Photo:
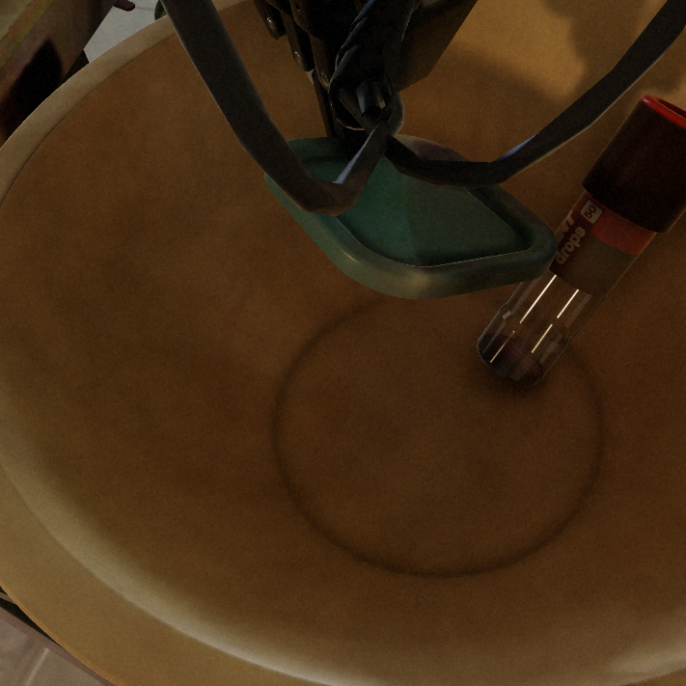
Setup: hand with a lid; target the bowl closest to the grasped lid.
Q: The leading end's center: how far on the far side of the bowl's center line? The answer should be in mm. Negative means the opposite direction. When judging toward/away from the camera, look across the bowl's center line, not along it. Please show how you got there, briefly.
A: Leading end at (407, 213), bowl at (431, 304)
Gap along the axis ≈ 21.5 mm
Pushed straight in, it lands at (410, 253)
Its miss has a component of 52.1 px to the far side
Scale that way ≈ 1.99 px/mm
Offset = 52.1 / 1.99 = 26.2 mm
Answer: 26.2
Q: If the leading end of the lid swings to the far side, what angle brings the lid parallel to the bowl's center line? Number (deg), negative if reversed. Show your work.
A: Leading end at (407, 213)
10 mm back along its center line: (415, 189)
If it were straight, that would be at (405, 193)
The difference has a component of 4.4 px to the far side
At about 1.9 px/mm, that's 4.4 / 1.9 = 2.3 mm
Its upper end leans asin(2.3 / 10) = 13° that way, so its leading end points to the near side
Answer: 13
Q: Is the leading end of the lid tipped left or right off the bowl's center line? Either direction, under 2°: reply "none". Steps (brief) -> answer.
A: Leading end at (407, 213)
10 mm back along its center line: (415, 189)
If it were straight, that would be at (405, 193)
The difference has a component of 10.0 px right
At about 2.82 px/mm, that's 10.0 / 2.82 = 3.5 mm
Its upper end leans asin(3.5 / 10) = 20° that way, so its leading end points left
Answer: left
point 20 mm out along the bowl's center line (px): (429, 267)
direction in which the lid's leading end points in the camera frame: [-0.23, 0.76, 0.60]
